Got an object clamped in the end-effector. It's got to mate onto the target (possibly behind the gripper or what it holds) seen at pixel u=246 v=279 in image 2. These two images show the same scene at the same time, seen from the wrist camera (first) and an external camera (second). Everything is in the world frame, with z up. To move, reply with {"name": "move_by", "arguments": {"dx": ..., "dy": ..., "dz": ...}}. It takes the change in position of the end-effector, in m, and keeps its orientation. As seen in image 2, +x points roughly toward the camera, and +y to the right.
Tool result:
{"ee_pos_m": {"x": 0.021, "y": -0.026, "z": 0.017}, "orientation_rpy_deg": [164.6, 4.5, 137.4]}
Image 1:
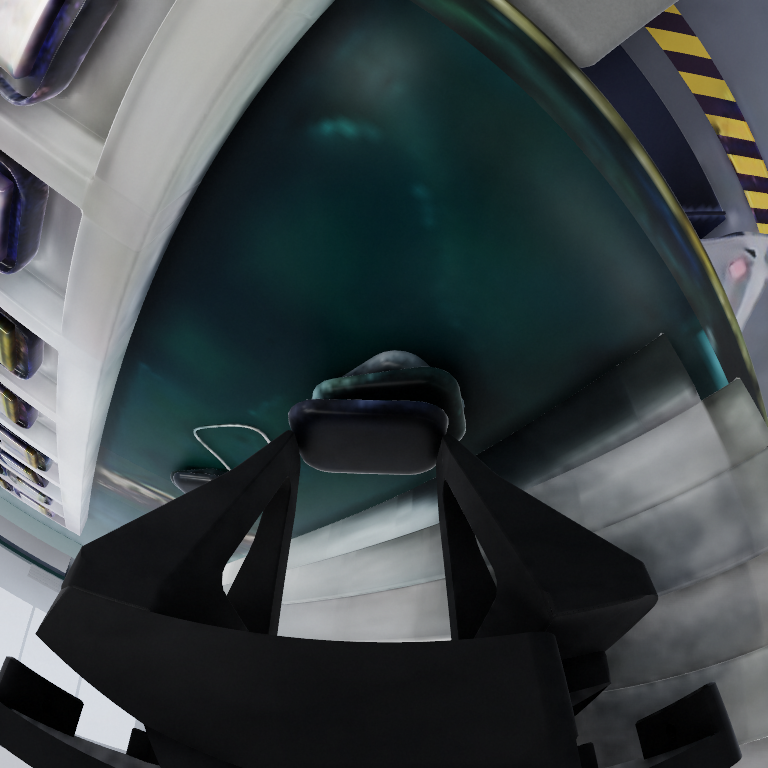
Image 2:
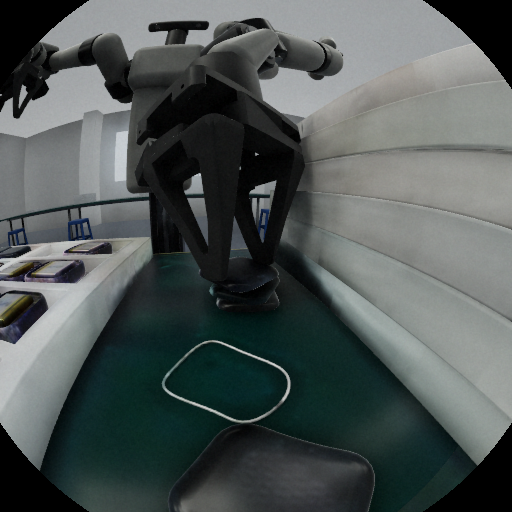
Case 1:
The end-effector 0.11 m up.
{"name": "move_by", "arguments": {"dx": 0.000, "dy": 0.000, "dz": 0.110}}
